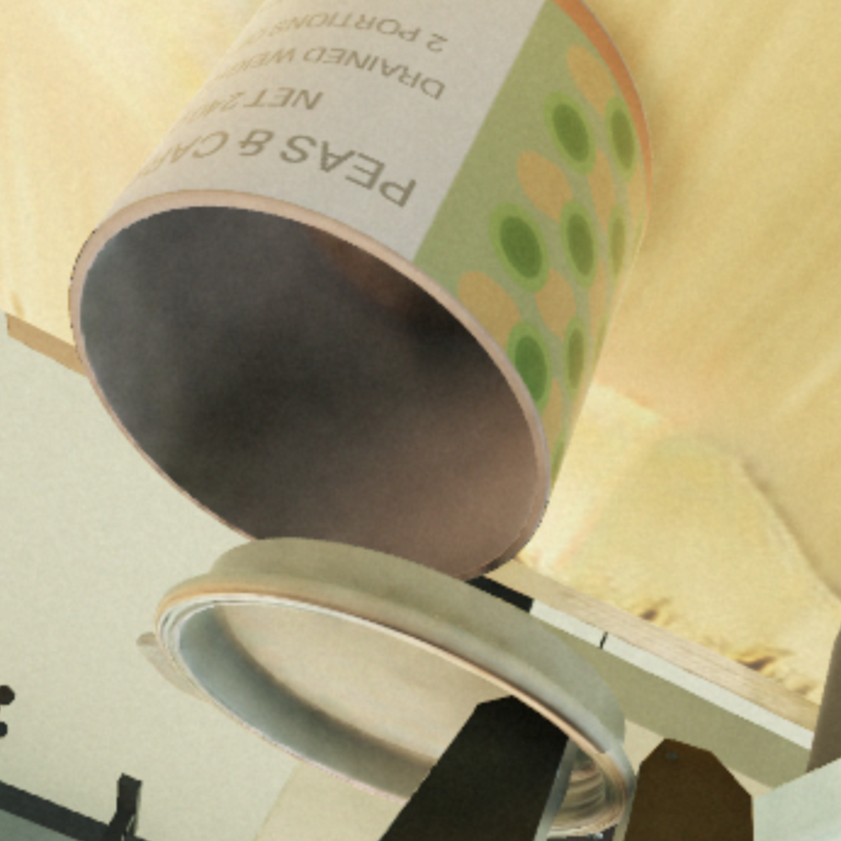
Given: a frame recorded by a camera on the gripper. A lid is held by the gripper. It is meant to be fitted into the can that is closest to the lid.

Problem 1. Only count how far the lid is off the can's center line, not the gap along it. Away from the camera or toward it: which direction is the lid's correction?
Toward the camera.
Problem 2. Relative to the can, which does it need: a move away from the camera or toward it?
toward
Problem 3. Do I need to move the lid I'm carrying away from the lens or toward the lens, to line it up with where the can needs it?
I need to move it toward the lens.
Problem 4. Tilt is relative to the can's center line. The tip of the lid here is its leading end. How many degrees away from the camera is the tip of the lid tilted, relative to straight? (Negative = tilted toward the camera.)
-5°
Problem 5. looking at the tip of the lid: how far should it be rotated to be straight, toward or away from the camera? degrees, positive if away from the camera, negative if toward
+5°
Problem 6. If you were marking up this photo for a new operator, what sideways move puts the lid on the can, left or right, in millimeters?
Left, 24.9 mm
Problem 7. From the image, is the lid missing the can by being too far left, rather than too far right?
No
